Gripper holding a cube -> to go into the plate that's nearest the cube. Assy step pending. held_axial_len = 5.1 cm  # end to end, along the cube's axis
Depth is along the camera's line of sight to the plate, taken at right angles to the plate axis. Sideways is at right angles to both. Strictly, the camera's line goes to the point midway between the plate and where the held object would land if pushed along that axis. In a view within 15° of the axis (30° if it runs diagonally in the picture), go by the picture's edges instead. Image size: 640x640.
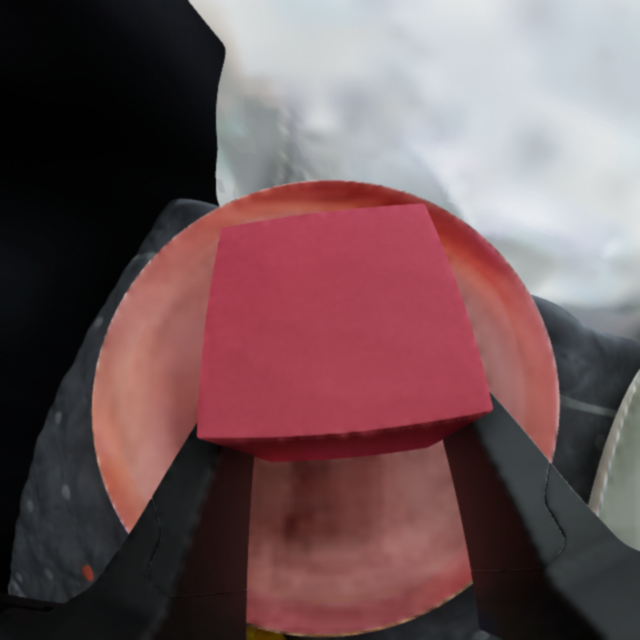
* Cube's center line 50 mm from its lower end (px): [331, 301]
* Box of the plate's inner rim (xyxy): [94, 181, 555, 632]

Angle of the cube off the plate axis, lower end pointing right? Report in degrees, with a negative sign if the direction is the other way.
-1.7
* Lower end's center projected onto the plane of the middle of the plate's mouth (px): [343, 385]

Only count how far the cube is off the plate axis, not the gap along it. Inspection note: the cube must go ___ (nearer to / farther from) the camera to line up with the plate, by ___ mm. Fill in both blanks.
Farther from, 10.8 mm
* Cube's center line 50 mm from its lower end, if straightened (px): [331, 318]
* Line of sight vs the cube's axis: 17.7 degrees
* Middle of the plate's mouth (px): [302, 369]
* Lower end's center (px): [342, 383]
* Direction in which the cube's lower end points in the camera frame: [0.11, 0.49, 0.87]

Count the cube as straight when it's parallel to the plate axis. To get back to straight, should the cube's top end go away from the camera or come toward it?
Toward

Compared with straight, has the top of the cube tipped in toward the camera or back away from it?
It has tipped 3.8 degrees back away from the camera.
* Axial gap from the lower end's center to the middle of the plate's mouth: 3.5 mm
